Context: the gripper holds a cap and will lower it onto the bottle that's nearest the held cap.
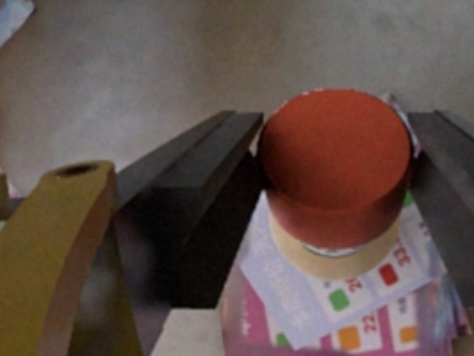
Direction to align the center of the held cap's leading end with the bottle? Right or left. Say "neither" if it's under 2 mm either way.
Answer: neither
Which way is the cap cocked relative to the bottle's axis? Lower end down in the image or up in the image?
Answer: down
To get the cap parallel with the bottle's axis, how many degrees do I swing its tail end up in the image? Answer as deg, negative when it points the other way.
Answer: -22
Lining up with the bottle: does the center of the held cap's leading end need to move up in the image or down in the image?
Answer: down
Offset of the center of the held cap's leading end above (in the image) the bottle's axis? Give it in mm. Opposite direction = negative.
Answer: 2
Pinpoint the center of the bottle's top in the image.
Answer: (335, 204)
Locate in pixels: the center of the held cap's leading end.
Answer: (335, 184)
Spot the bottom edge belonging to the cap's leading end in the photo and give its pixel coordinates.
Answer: (335, 249)
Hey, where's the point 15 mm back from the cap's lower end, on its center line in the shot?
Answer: (335, 155)
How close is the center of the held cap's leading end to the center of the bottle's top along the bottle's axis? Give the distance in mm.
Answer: Unclear when looking along the axis: roughly 27 to 45 mm. A look from the side would help.
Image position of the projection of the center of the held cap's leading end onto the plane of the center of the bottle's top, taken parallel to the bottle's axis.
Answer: (335, 197)
